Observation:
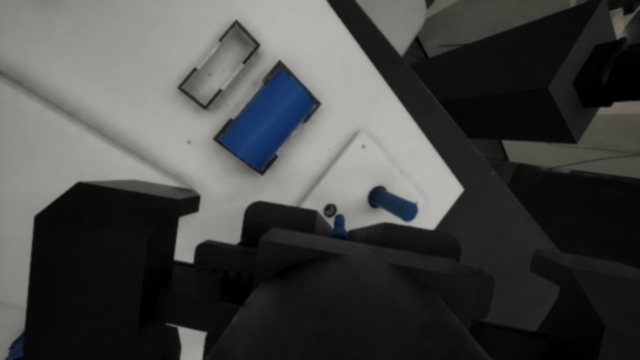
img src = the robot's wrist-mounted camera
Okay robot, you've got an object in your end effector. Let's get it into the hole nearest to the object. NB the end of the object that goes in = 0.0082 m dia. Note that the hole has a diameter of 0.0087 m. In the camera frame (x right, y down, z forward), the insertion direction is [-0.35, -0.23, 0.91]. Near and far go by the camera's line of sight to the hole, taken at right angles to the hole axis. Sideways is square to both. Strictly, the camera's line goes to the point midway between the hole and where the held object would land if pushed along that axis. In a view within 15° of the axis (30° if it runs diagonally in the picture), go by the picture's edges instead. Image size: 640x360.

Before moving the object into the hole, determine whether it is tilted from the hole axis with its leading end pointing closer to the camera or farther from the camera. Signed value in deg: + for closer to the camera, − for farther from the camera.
-13.5
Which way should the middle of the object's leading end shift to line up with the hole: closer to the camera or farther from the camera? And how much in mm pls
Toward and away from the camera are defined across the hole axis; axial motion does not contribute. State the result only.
0 mm
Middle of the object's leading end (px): [339, 218]
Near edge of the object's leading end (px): [336, 214]
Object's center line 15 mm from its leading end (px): [339, 229]
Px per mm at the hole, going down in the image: 1.1
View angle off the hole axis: 32.0°
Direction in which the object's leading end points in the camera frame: [0.12, -0.38, 0.92]
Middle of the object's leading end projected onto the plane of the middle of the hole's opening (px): [330, 210]
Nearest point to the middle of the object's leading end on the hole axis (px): [338, 218]
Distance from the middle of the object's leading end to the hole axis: 1 mm
